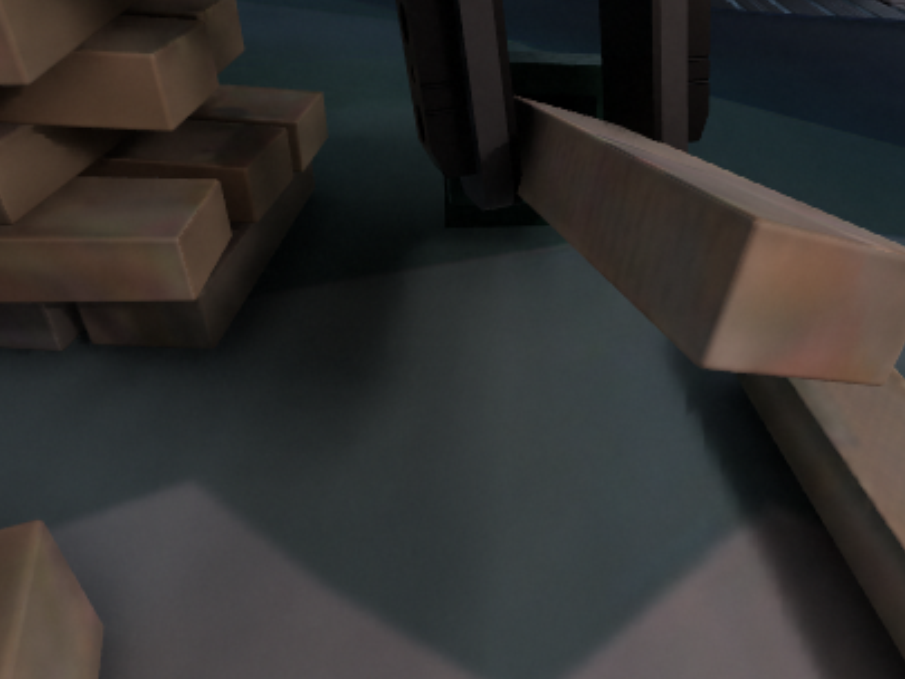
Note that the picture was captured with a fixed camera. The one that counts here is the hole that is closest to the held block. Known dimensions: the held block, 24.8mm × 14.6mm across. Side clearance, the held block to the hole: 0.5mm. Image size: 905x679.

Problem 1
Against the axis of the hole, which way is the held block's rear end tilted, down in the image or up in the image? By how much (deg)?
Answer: down, 0.5 degrees
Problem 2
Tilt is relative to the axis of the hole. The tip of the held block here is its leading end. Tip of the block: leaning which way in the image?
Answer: Left
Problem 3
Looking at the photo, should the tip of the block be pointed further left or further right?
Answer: It should be pointed further right.
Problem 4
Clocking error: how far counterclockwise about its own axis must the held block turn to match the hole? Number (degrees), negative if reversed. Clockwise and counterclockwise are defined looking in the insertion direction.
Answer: +14.5
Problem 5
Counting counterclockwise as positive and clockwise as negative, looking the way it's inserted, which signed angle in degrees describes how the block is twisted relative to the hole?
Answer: -14.5°
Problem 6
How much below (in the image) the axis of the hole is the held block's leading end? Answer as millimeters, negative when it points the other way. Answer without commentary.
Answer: -0.2
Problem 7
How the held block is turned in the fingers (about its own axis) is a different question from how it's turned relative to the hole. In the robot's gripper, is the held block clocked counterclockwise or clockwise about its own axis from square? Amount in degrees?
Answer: clockwise, 20.9 degrees
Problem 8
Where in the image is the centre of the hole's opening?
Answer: (539, 129)
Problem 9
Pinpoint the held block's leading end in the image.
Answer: (559, 147)
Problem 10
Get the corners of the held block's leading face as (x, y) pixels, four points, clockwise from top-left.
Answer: (510, 93), (624, 126), (603, 195), (490, 169)
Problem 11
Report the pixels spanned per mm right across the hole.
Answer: 4.4
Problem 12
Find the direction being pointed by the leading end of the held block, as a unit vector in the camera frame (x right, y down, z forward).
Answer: [-0.35, -0.36, 0.86]
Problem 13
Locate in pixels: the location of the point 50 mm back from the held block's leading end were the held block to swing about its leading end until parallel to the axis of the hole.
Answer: (639, 231)
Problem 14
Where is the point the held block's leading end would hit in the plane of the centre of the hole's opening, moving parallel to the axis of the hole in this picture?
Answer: (541, 128)
